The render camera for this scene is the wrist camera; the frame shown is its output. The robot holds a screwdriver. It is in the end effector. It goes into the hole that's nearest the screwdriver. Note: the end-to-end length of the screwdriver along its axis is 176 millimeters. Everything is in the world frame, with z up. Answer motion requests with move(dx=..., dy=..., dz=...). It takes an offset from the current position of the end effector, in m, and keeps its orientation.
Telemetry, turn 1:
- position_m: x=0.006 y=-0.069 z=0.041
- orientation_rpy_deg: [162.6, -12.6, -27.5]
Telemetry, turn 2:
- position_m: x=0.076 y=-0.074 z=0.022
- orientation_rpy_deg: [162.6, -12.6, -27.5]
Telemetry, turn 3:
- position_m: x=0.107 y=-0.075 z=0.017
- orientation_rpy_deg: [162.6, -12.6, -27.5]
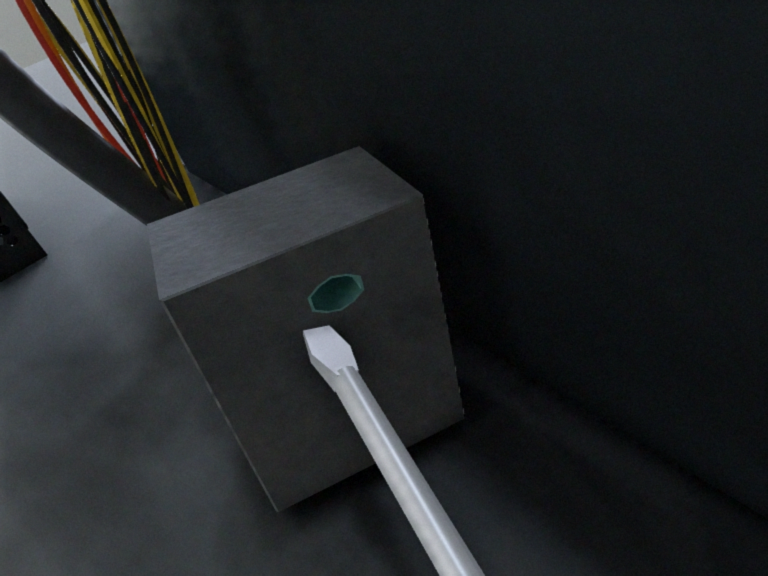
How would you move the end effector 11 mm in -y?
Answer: move(dx=0.000, dy=-0.011, dz=0.000)
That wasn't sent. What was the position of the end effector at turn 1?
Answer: x=0.006 y=-0.069 z=0.041
